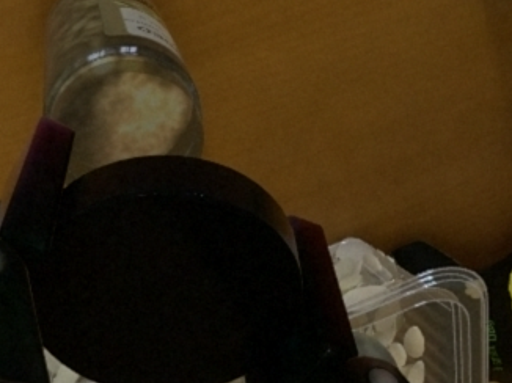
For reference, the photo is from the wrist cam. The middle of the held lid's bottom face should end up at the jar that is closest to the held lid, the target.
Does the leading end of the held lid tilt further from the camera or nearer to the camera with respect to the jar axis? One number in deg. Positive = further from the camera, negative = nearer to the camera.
-0.9
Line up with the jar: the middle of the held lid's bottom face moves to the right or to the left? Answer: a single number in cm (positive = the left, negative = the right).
+0.1
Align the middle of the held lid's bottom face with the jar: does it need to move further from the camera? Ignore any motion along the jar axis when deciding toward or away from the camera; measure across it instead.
Yes
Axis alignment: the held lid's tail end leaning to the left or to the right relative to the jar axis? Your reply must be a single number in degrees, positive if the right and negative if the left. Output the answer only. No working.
-9.4
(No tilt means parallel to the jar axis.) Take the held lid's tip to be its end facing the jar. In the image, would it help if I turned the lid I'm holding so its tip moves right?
No
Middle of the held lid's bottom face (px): (163, 264)
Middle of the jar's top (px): (127, 144)
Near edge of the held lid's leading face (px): (136, 155)
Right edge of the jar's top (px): (203, 125)
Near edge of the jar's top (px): (111, 74)
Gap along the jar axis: 5.4 cm
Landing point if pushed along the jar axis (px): (129, 127)
